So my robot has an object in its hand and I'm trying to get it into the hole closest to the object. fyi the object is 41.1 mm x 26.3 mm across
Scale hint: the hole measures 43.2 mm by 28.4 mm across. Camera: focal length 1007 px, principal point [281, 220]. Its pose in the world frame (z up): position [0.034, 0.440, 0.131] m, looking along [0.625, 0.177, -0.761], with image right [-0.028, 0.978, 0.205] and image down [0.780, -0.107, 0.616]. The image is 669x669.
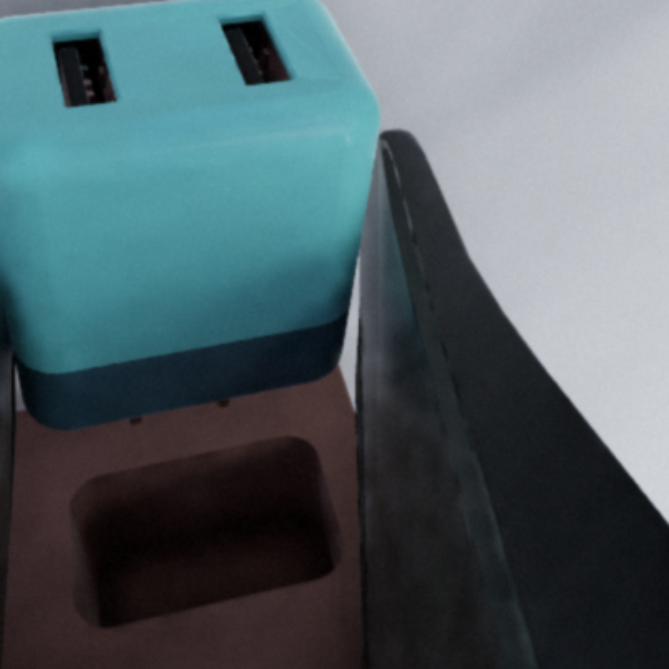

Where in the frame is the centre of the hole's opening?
[202, 524]

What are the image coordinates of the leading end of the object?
[176, 404]

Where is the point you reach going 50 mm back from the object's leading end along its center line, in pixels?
[171, 140]

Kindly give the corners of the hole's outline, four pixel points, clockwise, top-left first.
[67, 482], [311, 429], [352, 571], [75, 635]

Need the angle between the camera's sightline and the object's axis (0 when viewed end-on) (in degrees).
35.2°

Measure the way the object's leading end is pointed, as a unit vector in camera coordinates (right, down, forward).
[-0.06, 0.71, 0.70]

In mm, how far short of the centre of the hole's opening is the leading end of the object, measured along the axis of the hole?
30.2 mm

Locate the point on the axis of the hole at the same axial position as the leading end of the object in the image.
[176, 405]

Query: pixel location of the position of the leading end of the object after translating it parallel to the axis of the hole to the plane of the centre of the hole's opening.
[202, 523]

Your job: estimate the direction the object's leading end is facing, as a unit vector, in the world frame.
[0.99, -0.01, -0.10]

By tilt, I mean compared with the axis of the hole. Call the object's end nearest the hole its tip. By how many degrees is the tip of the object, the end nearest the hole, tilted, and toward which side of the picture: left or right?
6.5° to the left

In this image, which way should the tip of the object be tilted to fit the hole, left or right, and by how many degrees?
Right, 6.5 degrees

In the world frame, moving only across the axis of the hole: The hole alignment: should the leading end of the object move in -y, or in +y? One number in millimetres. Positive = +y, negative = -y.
-0.1

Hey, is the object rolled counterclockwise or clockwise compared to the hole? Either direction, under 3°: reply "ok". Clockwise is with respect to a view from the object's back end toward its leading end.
counterclockwise

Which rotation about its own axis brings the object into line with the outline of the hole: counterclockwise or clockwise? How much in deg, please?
clockwise, 4.2°

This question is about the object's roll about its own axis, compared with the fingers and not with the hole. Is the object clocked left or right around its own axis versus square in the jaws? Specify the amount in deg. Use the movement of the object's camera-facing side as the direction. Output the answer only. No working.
right, 11.8°

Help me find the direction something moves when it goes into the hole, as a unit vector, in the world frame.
[0.99, 0.10, 0.00]

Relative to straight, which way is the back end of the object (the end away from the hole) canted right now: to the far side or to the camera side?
Camera side

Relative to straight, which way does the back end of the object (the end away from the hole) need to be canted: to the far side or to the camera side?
Far side
